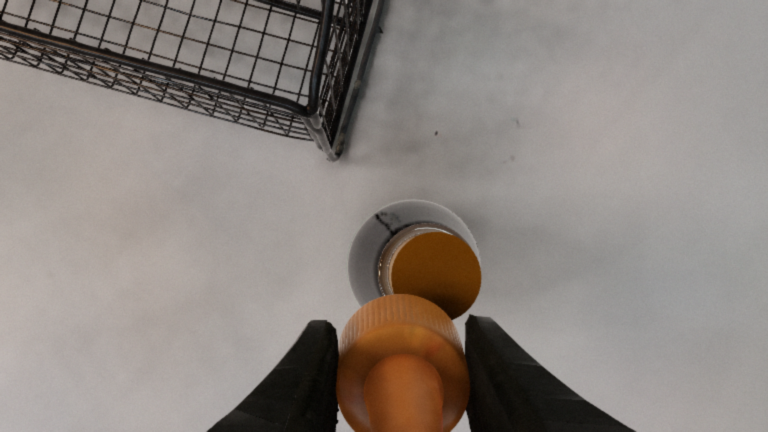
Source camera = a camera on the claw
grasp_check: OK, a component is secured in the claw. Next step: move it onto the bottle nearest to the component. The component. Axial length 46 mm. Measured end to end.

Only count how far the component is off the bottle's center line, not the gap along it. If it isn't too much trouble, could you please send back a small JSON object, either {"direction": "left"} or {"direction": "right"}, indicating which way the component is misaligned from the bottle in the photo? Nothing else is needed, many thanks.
{"direction": "left"}
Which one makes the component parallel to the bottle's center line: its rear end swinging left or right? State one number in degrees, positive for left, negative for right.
-1
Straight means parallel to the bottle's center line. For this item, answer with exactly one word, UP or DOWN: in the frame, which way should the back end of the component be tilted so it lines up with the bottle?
UP
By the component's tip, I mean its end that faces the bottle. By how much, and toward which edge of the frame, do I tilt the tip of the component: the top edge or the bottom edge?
11° toward the bottom edge
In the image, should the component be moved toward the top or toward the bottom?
Top
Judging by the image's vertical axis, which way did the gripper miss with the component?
Down
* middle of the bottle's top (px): (436, 277)
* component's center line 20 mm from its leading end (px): (403, 390)
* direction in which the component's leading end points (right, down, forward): [-0.01, -0.14, 0.99]
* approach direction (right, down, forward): [-0.03, 0.06, 1.00]
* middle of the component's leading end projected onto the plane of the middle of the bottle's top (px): (397, 345)
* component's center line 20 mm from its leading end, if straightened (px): (405, 372)
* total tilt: 12°
